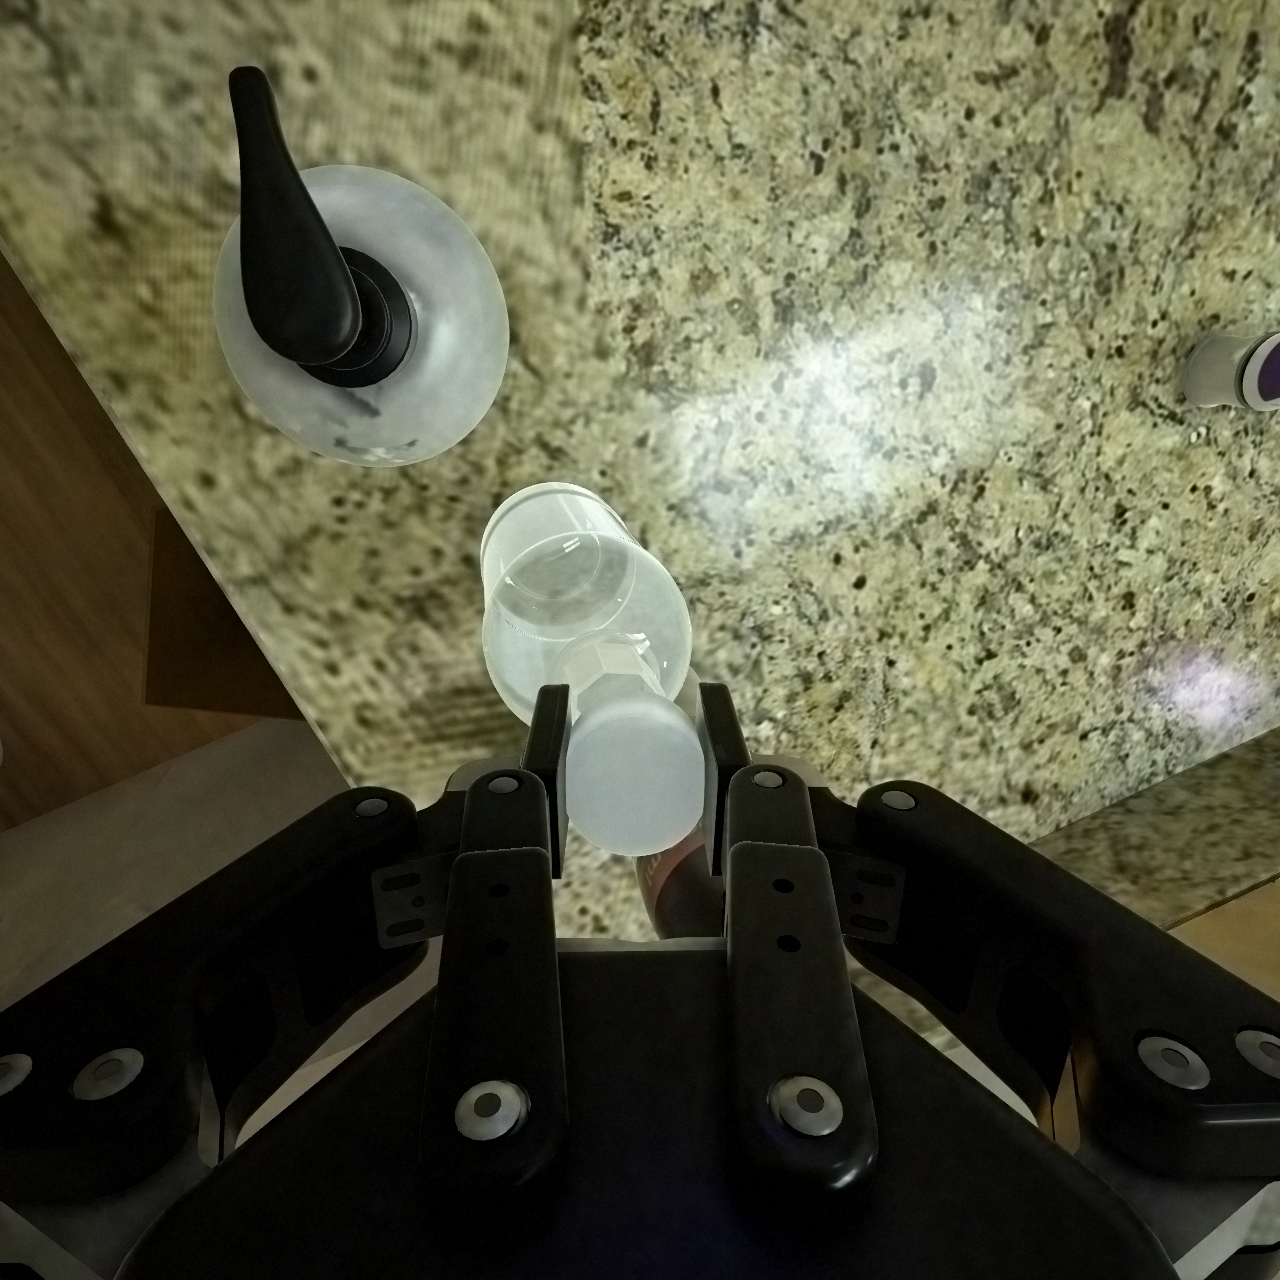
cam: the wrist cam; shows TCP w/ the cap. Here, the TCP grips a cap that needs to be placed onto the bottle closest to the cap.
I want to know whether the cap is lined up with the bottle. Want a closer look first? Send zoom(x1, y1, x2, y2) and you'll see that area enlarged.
zoom(490, 600, 750, 860)
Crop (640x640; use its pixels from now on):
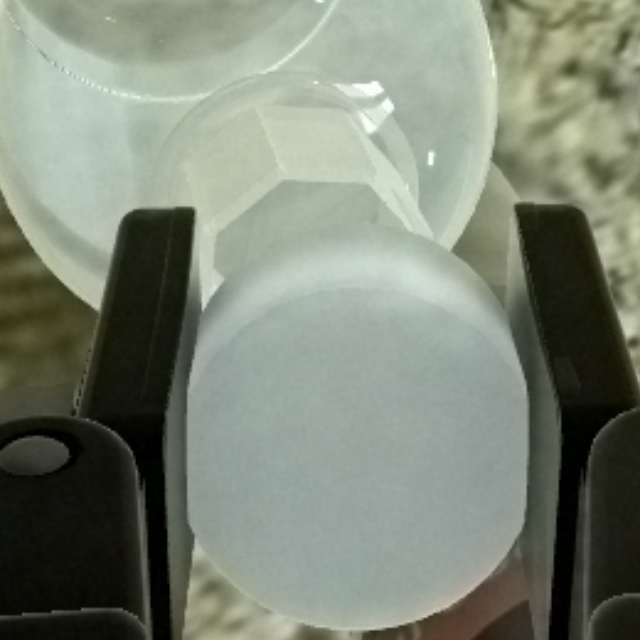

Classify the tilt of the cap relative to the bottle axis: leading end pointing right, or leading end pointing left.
right

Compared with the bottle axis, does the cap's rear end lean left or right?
left

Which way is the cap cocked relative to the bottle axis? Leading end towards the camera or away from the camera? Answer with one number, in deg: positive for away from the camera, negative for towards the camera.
13.1

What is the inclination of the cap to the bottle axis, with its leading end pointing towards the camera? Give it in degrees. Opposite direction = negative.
-13.1

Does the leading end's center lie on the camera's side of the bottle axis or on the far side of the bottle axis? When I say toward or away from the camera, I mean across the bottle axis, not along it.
far side

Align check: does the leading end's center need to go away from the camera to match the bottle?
no
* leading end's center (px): (353, 385)
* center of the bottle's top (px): (314, 277)
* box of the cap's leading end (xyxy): [184, 221, 520, 543]
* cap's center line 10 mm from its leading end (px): (355, 425)
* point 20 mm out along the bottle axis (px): (355, 380)
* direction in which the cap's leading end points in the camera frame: [-0.03, -0.18, 0.98]
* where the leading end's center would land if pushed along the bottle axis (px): (319, 298)
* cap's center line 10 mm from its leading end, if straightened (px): (376, 445)
